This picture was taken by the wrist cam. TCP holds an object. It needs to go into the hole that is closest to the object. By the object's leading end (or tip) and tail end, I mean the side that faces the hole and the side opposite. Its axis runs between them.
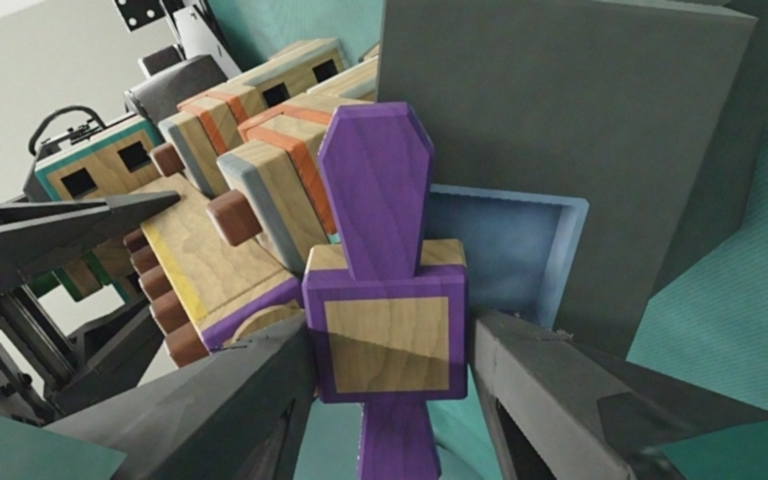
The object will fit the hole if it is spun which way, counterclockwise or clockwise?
clockwise

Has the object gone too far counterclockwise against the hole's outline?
Yes

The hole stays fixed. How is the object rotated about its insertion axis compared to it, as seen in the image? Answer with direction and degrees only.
counterclockwise 9 degrees

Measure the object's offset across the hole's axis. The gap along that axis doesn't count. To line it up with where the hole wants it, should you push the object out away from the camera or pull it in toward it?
Pull in

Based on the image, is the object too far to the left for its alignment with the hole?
Yes

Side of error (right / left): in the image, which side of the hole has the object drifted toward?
Left
